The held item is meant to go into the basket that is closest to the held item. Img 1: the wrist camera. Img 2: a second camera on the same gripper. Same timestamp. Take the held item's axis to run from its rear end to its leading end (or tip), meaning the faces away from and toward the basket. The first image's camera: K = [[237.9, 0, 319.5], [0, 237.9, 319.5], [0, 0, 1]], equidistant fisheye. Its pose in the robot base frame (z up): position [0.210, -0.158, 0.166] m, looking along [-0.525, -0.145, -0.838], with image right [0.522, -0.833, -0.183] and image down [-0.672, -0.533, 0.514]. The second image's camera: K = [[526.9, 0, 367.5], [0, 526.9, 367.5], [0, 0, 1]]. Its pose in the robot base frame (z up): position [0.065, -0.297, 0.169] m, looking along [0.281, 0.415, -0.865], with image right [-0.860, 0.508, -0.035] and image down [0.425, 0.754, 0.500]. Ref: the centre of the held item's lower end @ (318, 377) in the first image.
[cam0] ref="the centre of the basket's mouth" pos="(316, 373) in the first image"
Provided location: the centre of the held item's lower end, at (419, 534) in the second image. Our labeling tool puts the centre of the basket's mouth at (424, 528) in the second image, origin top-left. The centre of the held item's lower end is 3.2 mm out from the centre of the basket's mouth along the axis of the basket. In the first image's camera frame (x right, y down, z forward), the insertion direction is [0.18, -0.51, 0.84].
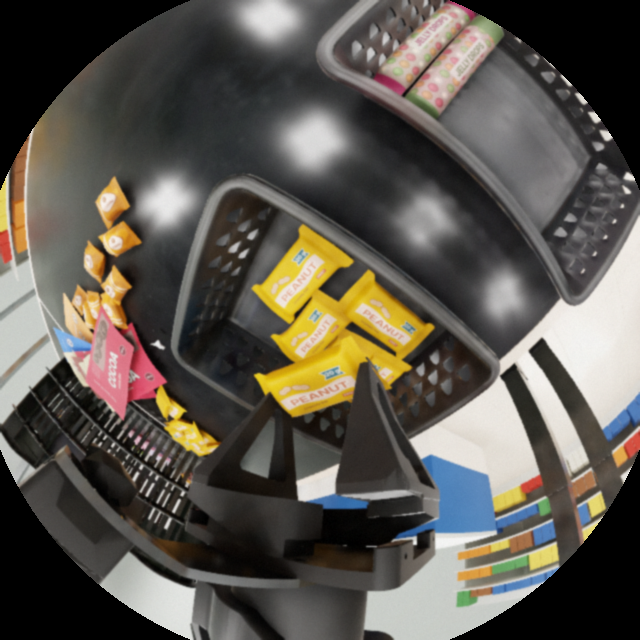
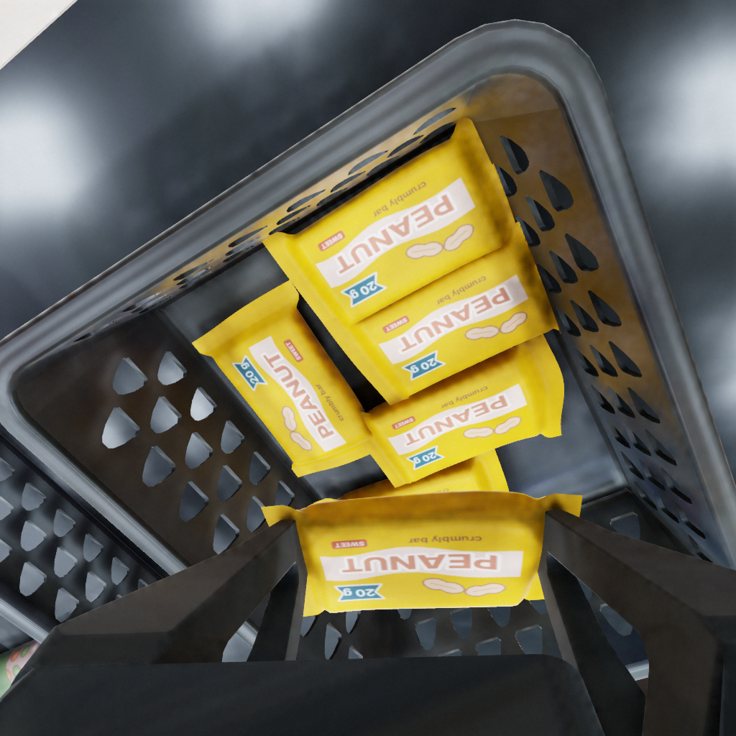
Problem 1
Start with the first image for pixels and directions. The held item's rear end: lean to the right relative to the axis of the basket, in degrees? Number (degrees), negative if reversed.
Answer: 1
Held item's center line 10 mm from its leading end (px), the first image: (315, 389)
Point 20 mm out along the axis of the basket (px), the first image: (308, 397)
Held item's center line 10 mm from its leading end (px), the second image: (420, 564)
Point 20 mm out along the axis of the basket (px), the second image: (429, 590)
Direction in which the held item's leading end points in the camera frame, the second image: [0.06, -0.50, 0.87]
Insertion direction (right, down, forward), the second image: [0.04, -0.50, 0.87]
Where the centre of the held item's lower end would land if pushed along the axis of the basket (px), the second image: (418, 525)
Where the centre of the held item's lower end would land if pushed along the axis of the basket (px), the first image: (319, 373)

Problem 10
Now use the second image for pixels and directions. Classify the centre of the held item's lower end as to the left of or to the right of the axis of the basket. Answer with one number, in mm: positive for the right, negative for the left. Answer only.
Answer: -2
